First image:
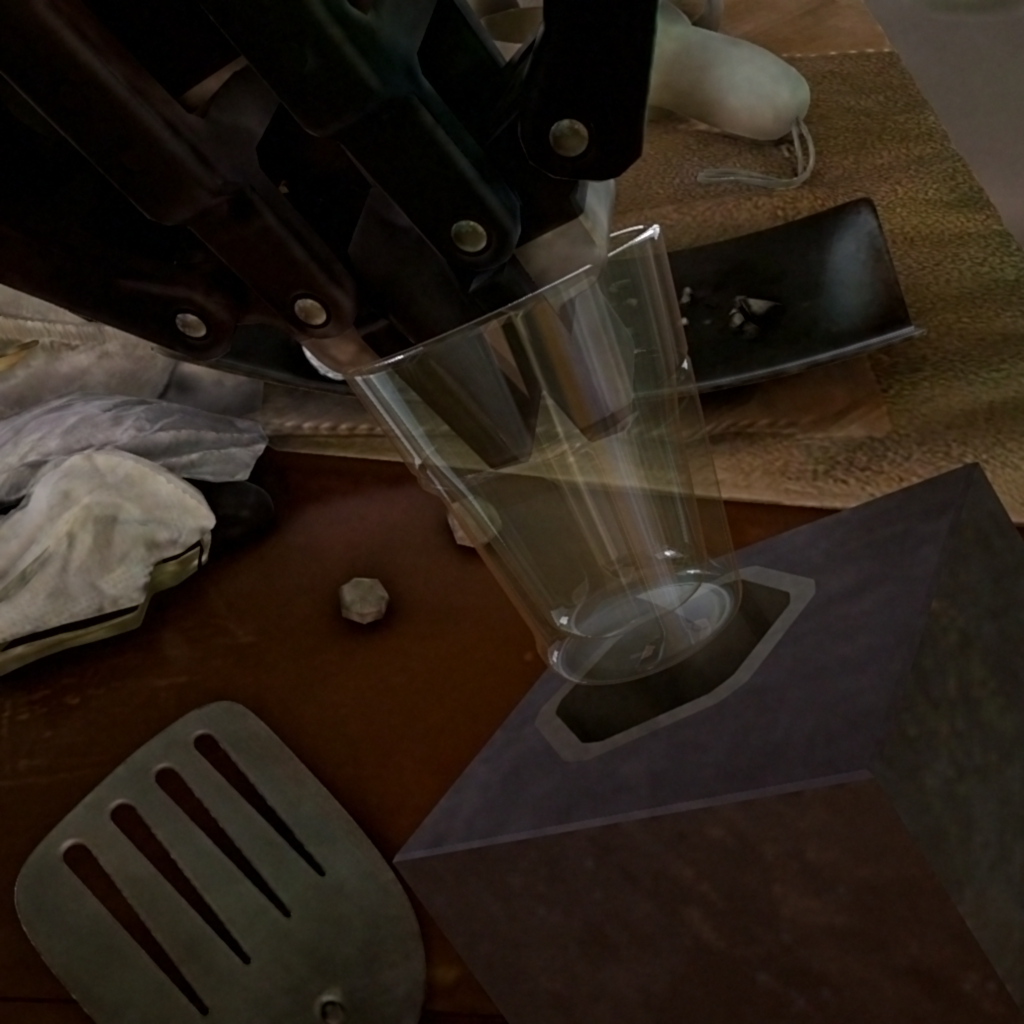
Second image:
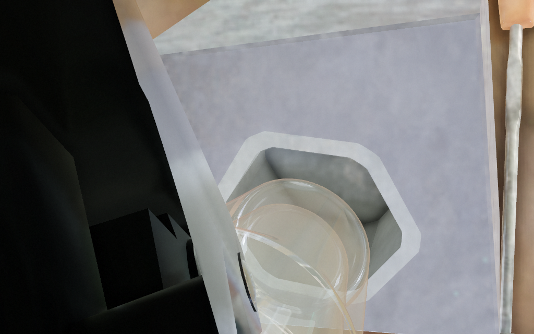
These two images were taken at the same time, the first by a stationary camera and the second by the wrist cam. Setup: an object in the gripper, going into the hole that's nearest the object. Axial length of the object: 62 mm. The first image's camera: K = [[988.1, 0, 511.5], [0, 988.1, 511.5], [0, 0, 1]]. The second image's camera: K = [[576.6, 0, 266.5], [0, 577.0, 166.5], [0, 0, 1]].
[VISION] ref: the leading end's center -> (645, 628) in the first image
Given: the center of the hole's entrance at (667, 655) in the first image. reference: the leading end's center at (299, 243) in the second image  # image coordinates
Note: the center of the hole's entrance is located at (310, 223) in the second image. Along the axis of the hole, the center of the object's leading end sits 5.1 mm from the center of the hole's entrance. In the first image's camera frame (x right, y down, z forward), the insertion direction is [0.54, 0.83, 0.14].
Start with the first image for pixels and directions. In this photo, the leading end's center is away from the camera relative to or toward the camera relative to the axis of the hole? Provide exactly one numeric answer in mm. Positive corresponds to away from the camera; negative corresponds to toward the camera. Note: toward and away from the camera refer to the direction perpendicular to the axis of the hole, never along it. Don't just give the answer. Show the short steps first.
The first image: leading end at (645, 628), hole at (667, 655)
The second image: leading end at (299, 243), hole at (310, 223)
Let g be the gap along the axis, d the offset away from the first image's camera, and s the offset to the right in the first image
s ≈ -0.7 mm
In the first image it looks 5.8 mm out along the axis: 0.94 g + 0.34 d = 5.8
In the second image it looks 5.6 mm out along the axis: 0.64 g + 0.71 d - 0.28 s = 5.6
Solving: g = 5.1 mm, d = 3.0 mm
Answer: 3.0
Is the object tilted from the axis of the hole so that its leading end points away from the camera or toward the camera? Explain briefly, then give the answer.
If it were straight, the object would be seen about 72° from end-on
It's seen about 65° from end-on
Its rear end leans 72 - 65 = 7° toward the camera, so its leading end points away from the camera
Answer: Away
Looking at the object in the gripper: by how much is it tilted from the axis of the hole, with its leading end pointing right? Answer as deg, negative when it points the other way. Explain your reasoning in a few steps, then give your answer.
Leading end at (645, 628)
50 mm back along its center line: (528, 366)
If it were straight, that would be at (487, 384)
The difference has a component of 43.2 px right
At about 6.16 px/mm, that's 43.2 / 6.16 = 7.0 mm
Its rear end leans asin(7.0 / 50) = 8° that way, so its leading end points left
Answer: -8
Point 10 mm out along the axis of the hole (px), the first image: (637, 607)
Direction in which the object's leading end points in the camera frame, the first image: [0.41, 0.87, 0.27]
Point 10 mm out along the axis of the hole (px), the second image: (299, 247)
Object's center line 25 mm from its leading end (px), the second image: (264, 296)
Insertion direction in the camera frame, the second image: [0.32, -0.51, 0.80]
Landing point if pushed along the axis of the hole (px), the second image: (305, 231)
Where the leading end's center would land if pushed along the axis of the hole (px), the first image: (661, 652)
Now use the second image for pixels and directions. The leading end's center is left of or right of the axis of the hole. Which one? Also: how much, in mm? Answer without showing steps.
Left, 0.4 mm
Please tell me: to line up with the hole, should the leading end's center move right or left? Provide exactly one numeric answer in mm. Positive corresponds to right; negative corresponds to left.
0.4
